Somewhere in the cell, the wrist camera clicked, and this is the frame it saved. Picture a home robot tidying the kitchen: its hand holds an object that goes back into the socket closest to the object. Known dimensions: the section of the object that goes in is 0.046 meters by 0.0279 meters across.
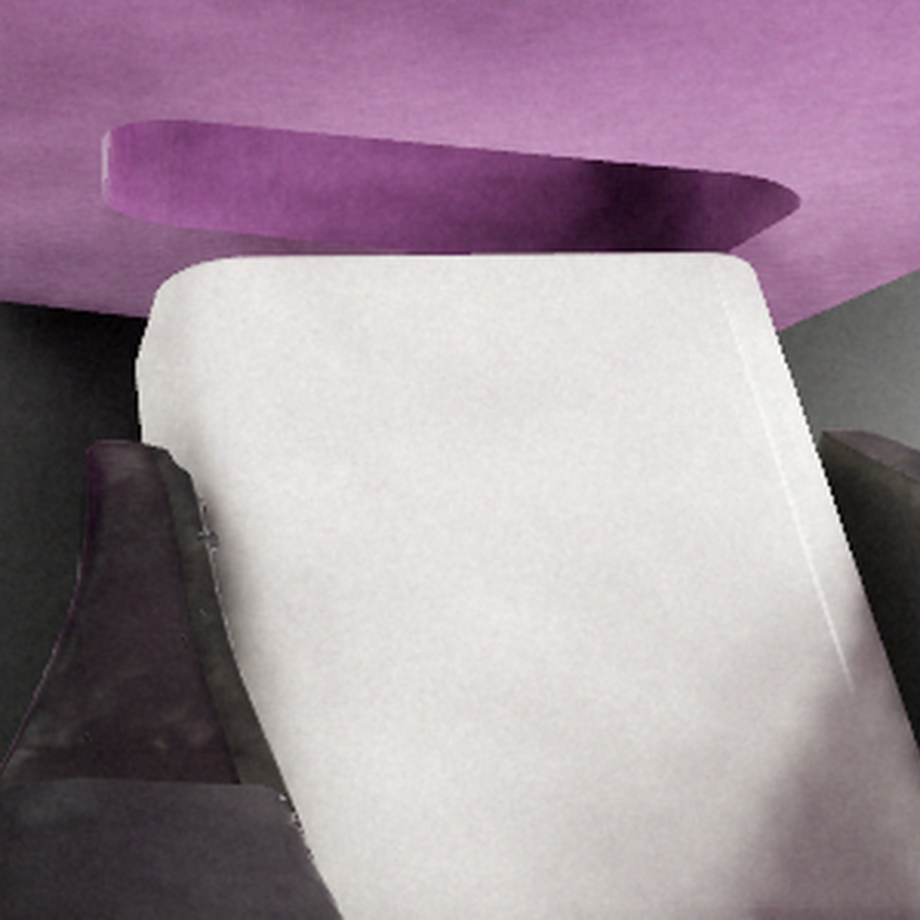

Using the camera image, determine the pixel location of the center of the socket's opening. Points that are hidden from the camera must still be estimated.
(416, 203)

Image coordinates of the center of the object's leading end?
(424, 324)

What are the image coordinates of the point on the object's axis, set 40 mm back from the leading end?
(539, 886)

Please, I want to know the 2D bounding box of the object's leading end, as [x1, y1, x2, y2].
[126, 249, 786, 385]

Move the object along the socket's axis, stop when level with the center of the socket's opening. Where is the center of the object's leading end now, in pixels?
(426, 244)

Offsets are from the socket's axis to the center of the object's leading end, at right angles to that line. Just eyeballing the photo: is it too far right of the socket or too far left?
It's too far right.

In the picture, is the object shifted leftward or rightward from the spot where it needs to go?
It's shifted rightward.

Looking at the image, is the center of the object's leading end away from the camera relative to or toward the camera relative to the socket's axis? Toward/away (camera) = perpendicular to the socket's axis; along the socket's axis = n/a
away

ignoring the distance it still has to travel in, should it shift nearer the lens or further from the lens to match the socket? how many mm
nearer the lens, 12 mm

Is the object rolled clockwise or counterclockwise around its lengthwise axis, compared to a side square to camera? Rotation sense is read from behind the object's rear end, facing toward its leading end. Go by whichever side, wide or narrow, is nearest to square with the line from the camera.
clockwise

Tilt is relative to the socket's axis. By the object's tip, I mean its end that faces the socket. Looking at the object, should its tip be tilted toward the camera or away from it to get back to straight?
toward

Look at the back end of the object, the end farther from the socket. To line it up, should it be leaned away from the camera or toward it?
Away

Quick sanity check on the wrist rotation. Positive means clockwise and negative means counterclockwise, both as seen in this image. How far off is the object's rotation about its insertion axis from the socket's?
5°

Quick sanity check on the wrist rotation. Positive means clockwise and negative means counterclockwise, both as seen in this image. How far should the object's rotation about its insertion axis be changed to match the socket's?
-5°

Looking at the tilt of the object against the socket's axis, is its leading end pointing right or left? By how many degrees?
left, 11 degrees
